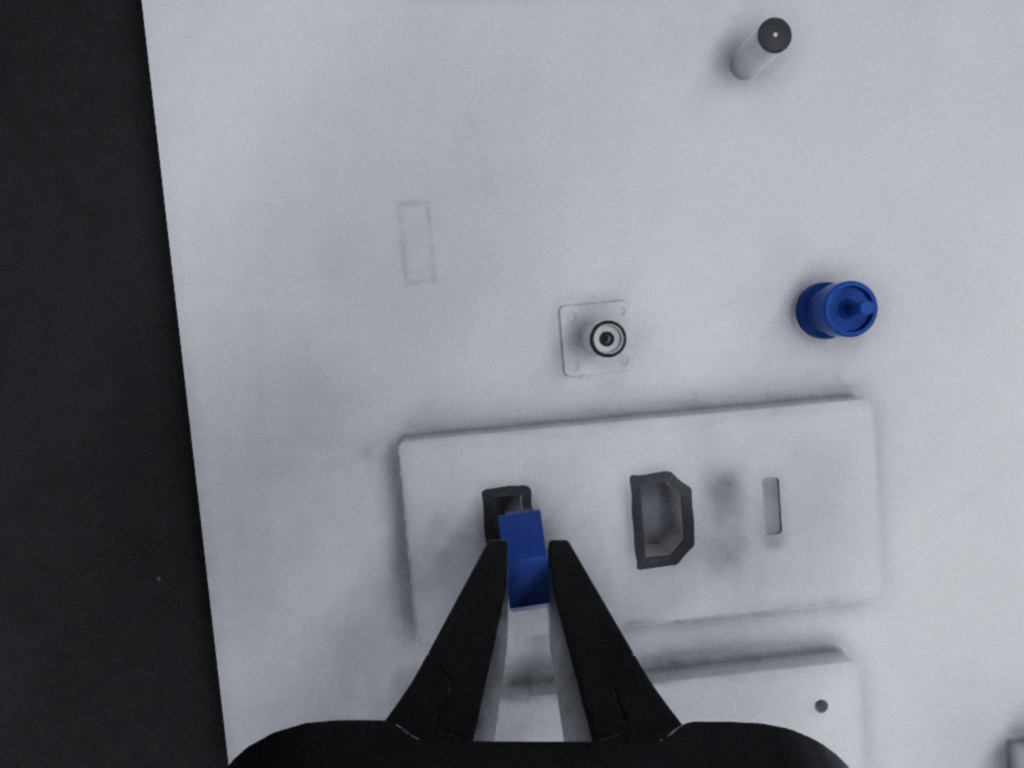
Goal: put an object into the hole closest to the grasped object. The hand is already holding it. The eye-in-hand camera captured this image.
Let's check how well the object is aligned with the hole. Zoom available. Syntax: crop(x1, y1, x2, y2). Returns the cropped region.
crop(440, 460, 620, 640)
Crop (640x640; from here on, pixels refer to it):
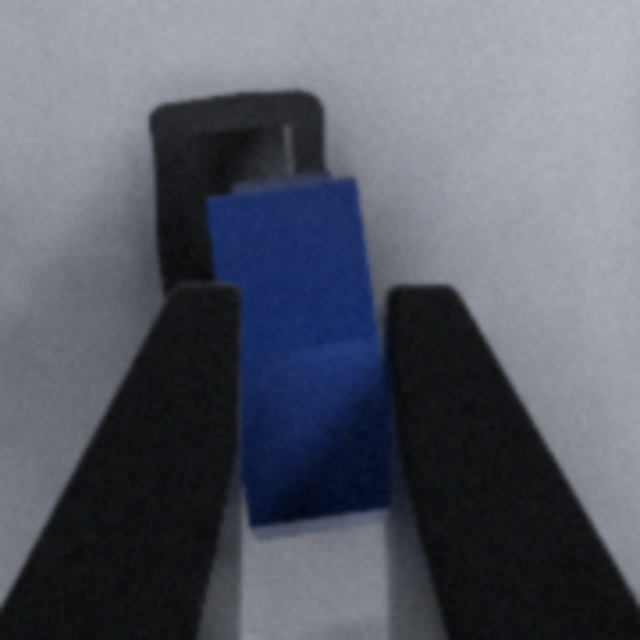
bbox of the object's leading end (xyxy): [234, 168, 371, 456]
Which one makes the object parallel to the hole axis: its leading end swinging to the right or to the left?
left
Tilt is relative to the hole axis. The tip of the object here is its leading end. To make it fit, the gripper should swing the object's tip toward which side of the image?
Left
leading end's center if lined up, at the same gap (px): [253, 289]
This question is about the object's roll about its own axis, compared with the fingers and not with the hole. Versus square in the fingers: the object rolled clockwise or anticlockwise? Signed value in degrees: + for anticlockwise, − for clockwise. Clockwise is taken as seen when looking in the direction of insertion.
9
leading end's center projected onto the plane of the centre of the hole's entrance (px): [297, 292]
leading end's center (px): [302, 312]
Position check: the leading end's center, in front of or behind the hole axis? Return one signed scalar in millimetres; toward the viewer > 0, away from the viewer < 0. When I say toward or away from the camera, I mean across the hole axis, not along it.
-2
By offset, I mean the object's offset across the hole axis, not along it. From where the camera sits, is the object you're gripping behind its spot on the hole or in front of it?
Behind
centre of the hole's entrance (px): [249, 269]
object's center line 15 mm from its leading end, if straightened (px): [321, 380]
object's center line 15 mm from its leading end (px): [308, 376]
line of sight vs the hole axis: 15 degrees
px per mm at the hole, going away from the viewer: 14.5
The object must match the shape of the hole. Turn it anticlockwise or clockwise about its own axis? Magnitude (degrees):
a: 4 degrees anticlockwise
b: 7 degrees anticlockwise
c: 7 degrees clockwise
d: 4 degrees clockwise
d
